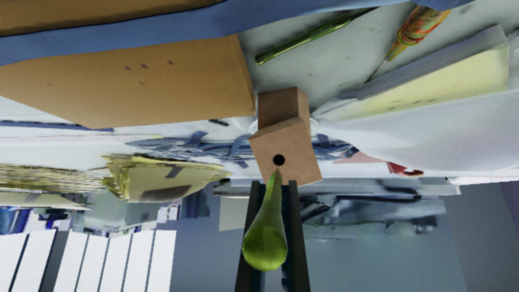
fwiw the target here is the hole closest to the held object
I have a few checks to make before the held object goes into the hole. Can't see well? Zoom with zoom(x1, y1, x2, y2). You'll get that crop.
zoom(220, 90, 320, 190)
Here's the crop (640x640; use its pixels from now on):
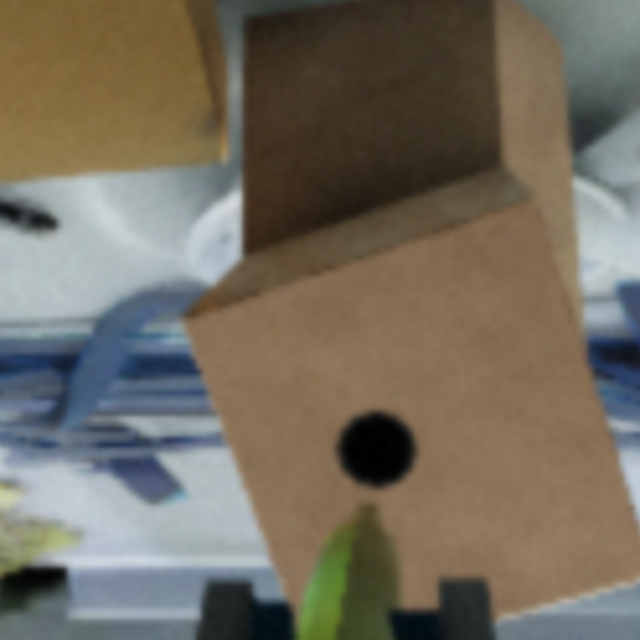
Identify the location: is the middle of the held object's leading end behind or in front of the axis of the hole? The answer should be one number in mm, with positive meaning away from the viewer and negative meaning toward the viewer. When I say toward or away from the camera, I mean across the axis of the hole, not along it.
+0.2
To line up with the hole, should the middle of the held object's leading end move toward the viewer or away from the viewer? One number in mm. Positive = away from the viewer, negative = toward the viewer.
-0.2
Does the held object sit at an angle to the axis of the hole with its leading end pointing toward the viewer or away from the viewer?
away
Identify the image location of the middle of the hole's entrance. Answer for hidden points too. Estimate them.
(376, 449)
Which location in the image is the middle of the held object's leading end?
(367, 515)
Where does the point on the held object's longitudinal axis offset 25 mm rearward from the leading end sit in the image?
(360, 560)
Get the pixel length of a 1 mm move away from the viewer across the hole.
6.9
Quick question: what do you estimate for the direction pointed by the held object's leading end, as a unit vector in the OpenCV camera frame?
[0.13, -0.05, 0.99]
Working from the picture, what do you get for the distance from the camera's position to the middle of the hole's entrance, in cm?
16.7 cm
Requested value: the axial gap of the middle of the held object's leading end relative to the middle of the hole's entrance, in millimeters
25.8
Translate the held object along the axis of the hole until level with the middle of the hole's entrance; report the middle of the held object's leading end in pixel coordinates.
(375, 450)
